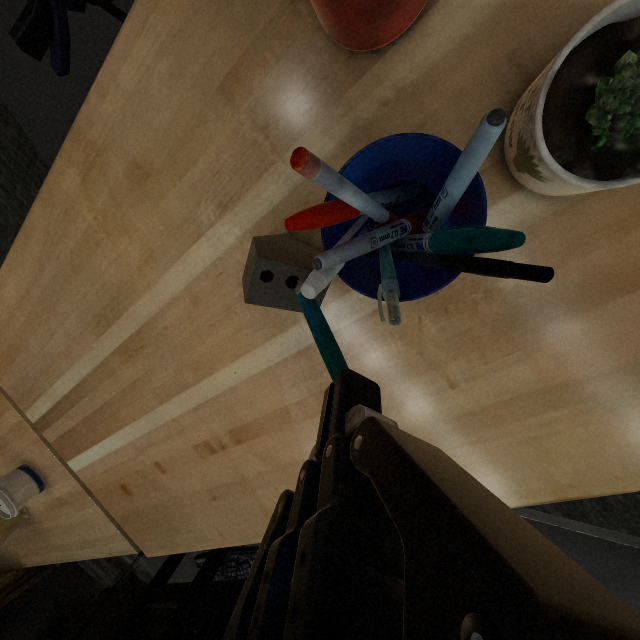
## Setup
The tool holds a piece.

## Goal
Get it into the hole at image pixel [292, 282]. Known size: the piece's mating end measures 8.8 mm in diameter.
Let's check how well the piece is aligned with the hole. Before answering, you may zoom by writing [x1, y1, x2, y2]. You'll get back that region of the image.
[260, 230, 360, 330]
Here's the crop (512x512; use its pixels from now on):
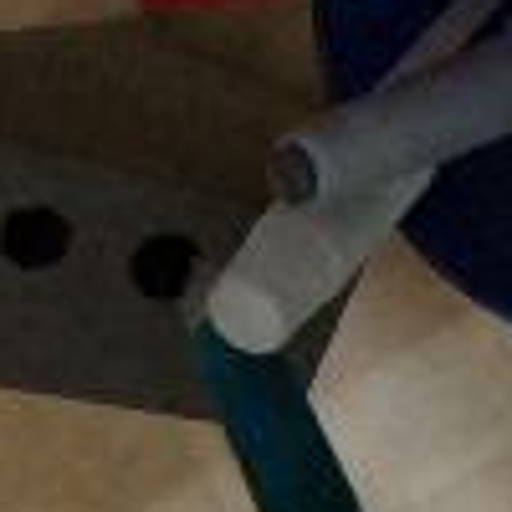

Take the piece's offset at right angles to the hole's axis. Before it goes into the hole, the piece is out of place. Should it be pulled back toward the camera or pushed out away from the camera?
Pushed out

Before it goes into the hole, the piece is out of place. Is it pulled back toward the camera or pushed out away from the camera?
Pulled back

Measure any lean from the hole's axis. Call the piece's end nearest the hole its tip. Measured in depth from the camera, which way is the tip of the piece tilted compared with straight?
Toward the camera

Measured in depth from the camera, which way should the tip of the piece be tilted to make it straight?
Away from the camera

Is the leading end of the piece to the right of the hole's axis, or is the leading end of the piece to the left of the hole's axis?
Right

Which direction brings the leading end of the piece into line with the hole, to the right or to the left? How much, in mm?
4 mm left

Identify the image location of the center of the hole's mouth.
(167, 267)

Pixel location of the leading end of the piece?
(194, 258)

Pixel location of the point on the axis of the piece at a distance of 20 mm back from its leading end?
(242, 365)

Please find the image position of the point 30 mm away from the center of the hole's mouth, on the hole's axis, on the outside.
(216, 385)

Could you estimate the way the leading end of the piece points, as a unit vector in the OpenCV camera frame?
[-0.35, -0.74, 0.58]

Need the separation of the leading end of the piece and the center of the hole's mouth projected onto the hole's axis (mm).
10

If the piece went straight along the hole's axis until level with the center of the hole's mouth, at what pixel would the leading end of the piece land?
(177, 221)

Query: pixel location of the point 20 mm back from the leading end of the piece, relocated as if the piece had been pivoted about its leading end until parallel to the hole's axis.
(230, 338)
